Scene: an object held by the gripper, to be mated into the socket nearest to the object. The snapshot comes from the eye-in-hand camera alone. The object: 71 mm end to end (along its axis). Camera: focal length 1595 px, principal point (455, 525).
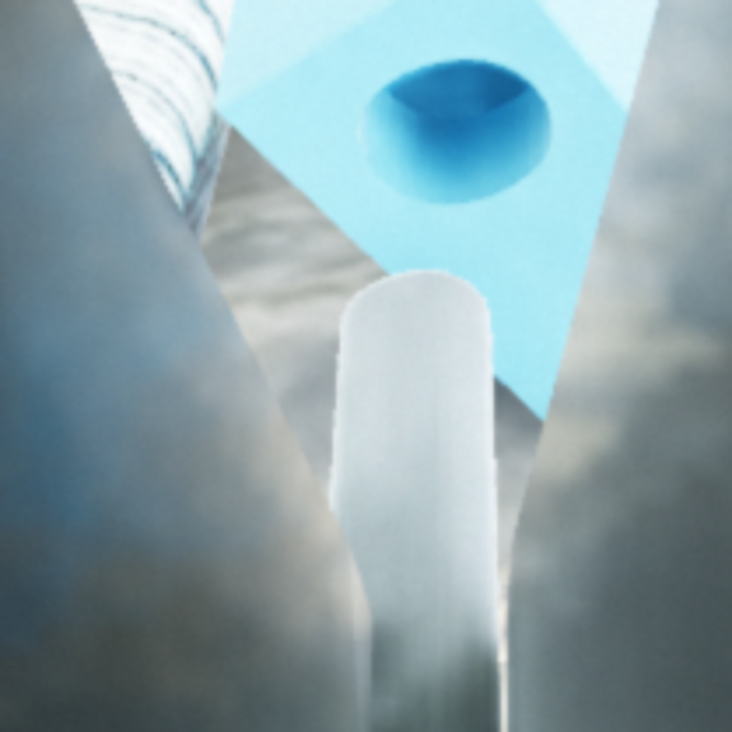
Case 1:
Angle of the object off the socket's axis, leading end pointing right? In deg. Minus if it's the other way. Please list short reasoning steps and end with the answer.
Leading end at (416, 306)
30 mm back along its center line: (410, 656)
If it were straight, that would be at (394, 644)
The difference has a component of 16.1 px right
At about 15.4 px/mm, that's 16.1 / 15.4 = 1.0 mm
Its tail end leans asin(1.0 / 30) = 2° that way, so its leading end points left
Answer: -2

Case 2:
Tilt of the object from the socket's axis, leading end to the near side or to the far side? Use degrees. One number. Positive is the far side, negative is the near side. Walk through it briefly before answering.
If it were straight, the object would be seen about 46° from end-on
It's seen about 49° from end-on
Its tail end leans 49 - 46 = 3° to the far side, so its leading end points to the near side
Answer: -3

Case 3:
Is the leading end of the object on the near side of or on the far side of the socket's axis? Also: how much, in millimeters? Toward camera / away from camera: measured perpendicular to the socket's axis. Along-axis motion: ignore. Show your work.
Leading end at (416, 306), socket at (455, 134)
Gap along the axis ≈ 18.8 mm
Pushed straight in, it lands at (426, 139)
Its miss has a component of 6.6 px to the far side
Scale that way ≈ 9.5 px/mm
Offset = 6.6 / 9.5 = 0.7 mm
Answer: Far side, 0.7 mm

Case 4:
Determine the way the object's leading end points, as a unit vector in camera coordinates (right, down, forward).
[0.00, -0.84, 0.55]

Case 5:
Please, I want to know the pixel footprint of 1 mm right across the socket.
12.2
